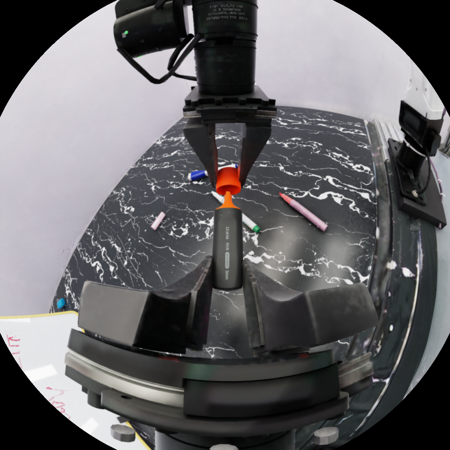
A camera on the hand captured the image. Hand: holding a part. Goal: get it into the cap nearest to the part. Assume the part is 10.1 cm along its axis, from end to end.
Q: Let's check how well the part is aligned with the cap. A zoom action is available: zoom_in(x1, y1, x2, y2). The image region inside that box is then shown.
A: zoom_in(190, 120, 290, 220)
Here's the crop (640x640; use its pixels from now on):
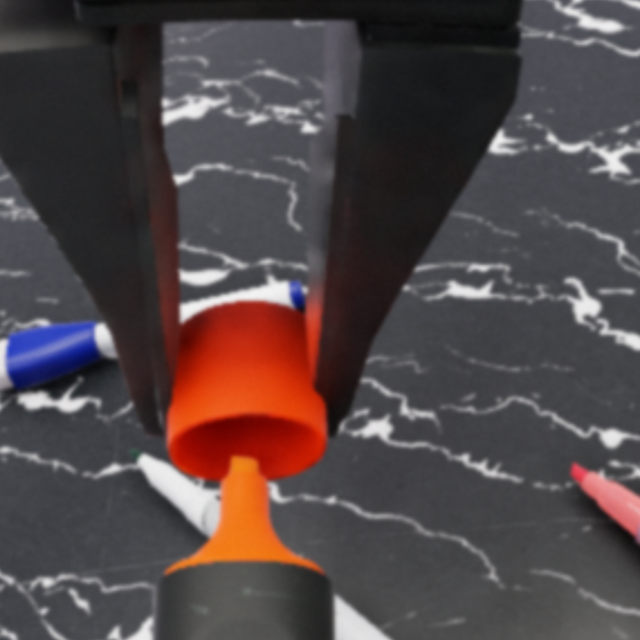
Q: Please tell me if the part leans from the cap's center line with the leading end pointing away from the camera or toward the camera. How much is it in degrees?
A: Toward, 4.0 deg
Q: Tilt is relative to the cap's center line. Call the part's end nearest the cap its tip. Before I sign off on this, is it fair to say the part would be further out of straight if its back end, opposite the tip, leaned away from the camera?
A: Yes
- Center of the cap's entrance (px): (247, 448)
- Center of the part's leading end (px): (244, 456)
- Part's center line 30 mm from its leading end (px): (243, 606)
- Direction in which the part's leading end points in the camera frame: [0.02, -0.87, 0.49]
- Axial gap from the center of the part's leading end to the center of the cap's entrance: 2 mm
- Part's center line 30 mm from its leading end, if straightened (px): (245, 598)
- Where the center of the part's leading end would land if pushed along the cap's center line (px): (244, 449)
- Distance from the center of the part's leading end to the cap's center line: 0 mm
